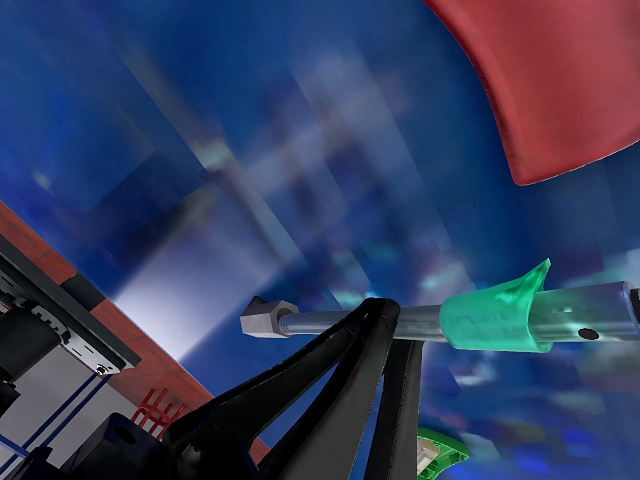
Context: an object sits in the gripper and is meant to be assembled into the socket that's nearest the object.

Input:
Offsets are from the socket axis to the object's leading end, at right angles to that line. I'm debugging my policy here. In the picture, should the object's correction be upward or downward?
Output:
Upward
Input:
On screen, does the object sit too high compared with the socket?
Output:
No
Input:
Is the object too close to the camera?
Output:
Yes.
